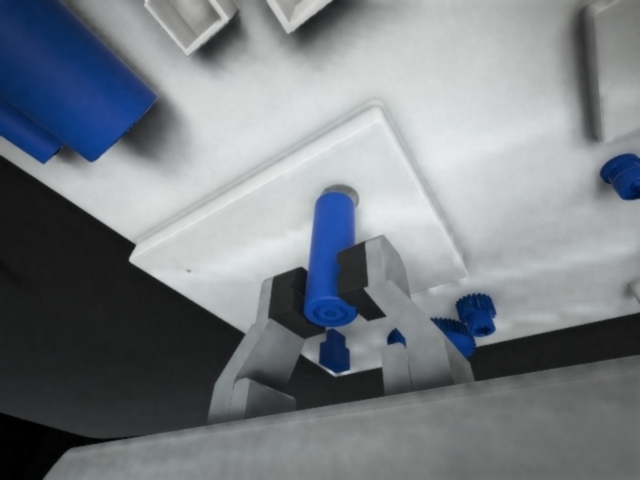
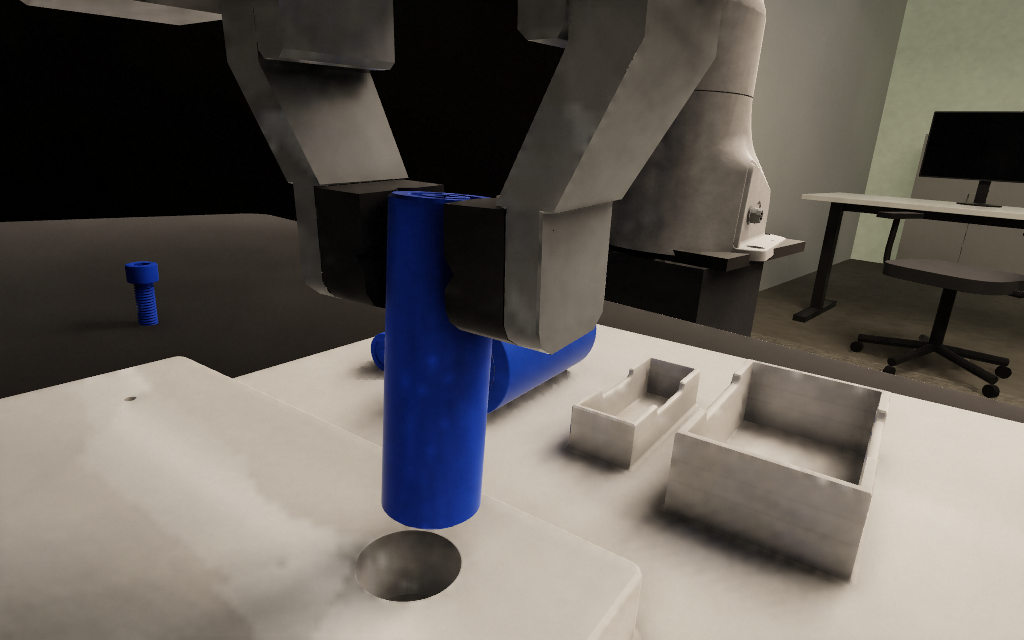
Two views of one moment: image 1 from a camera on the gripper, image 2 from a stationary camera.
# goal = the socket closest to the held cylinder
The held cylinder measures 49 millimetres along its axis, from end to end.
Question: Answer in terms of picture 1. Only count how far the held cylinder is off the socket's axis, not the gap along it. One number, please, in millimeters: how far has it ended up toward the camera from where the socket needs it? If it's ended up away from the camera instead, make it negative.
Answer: +4 mm
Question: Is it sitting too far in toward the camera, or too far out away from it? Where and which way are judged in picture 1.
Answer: Too far in toward the camera
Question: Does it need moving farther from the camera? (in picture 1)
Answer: Yes.
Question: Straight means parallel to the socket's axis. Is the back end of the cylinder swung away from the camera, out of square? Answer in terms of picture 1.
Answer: No
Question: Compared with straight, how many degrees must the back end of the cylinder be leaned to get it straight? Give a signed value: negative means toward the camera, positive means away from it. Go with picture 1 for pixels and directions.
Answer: +2°
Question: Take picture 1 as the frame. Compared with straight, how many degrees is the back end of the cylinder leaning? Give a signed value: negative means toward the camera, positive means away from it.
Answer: -2°
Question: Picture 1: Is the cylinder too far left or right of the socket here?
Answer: left
